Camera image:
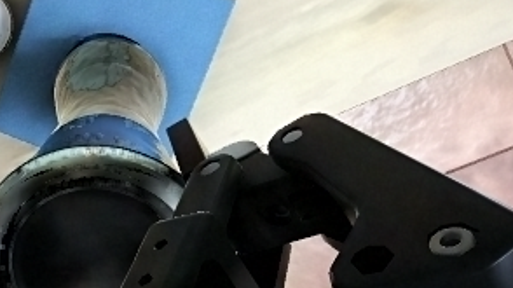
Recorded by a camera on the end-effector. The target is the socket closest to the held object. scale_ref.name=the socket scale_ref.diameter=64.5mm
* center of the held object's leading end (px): (110, 92)
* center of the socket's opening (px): (105, 87)
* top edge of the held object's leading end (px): (111, 36)
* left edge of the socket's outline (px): (50, 87)
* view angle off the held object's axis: 14 deg
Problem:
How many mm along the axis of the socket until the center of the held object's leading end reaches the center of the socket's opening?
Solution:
Can't tell exactly from nearly end-on: about 4 to 40 mm. A side view would help.
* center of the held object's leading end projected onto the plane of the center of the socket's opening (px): (111, 90)
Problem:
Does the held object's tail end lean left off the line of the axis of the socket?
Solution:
no
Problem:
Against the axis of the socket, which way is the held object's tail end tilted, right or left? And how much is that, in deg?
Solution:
3 deg right
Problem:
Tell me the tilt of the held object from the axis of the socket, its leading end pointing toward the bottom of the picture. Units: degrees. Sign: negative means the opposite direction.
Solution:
-7
